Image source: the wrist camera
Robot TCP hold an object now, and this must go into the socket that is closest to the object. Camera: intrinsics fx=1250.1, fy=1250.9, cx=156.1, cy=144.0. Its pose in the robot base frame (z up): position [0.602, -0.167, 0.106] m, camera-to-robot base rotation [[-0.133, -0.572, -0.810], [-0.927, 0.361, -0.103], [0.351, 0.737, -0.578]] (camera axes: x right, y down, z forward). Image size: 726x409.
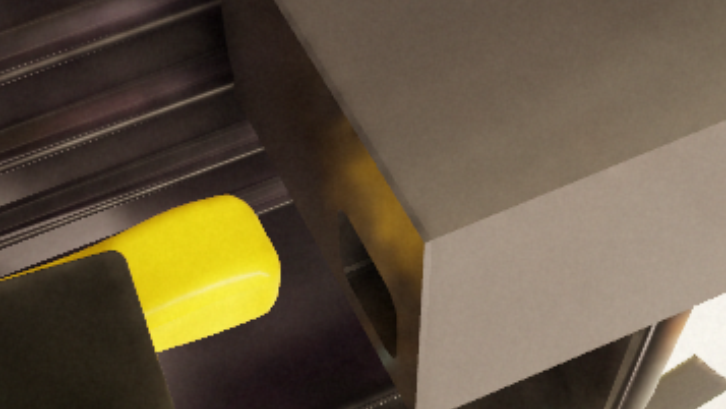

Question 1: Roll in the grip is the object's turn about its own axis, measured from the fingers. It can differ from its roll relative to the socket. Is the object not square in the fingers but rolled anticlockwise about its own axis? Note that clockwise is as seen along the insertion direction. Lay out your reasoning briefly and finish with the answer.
Across its leading end, its midline runs from (248, 208) to (287, 285)
Square in the fingers, that would run from (248, 211) to (287, 283)
So it's rolled about 6° clockwise
So: No
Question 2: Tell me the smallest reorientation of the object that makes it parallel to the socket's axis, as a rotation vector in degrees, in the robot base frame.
[-1, 0, 4]
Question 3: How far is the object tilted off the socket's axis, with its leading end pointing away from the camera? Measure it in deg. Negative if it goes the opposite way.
4
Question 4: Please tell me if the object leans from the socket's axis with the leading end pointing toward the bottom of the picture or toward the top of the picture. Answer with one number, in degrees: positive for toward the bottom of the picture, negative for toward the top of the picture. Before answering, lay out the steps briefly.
Leading end at (267, 246)
10 mm back along its center line: (185, 277)
If it were straight, that would be at (185, 279)
The difference has a component of 1.7 px toward the top of the picture
At about 8.99 px/mm, that's 1.7 / 8.99 = 0.2 mm
Its rear end leans asin(0.2 / 10) = 1° that way, so its leading end points toward the bottom of the picture
So: 1
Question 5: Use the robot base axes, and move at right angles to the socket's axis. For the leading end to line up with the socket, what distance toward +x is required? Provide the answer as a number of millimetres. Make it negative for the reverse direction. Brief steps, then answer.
Move toward the bottom of the picture ≈ 8.1 mm, along [-0.46, 0.00, 0.89]
Move further from the camera ≈ -2.4 mm, along [-0.89, 0.00, -0.46]
x: 8.1 × -0.46 + -2.4 × -0.89 = -1.6 mm
So: -1.6
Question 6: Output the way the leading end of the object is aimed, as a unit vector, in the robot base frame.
[-0.07, -1.00, -0.01]
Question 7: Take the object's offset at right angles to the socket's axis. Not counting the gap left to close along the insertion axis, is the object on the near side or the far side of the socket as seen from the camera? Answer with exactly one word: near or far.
far
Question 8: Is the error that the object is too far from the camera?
Yes
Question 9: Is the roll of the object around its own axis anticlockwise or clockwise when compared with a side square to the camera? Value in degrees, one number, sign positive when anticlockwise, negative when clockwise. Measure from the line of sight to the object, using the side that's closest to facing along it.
25
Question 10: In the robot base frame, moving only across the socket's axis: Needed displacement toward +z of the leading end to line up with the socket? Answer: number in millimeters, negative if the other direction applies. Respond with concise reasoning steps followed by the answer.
Move toward the bottom of the picture ≈ 8.1 mm, along [-0.46, 0.00, 0.89]
Move further from the camera ≈ -2.4 mm, along [-0.89, 0.00, -0.46]
z: 8.1 × 0.89 + -2.4 × -0.46 = 8.3 mm
So: 8.3
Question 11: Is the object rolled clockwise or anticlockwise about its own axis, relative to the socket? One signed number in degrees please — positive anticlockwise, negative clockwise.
-6
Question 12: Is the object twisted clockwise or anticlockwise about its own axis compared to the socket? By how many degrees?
Clockwise, 6°
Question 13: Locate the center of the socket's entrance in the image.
(367, 284)
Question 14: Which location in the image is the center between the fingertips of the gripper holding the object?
(38, 323)
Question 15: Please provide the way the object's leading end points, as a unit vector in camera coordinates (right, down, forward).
[0.93, -0.33, 0.16]
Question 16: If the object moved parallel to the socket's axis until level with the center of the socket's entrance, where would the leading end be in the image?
(334, 219)
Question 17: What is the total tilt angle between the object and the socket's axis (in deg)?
4°
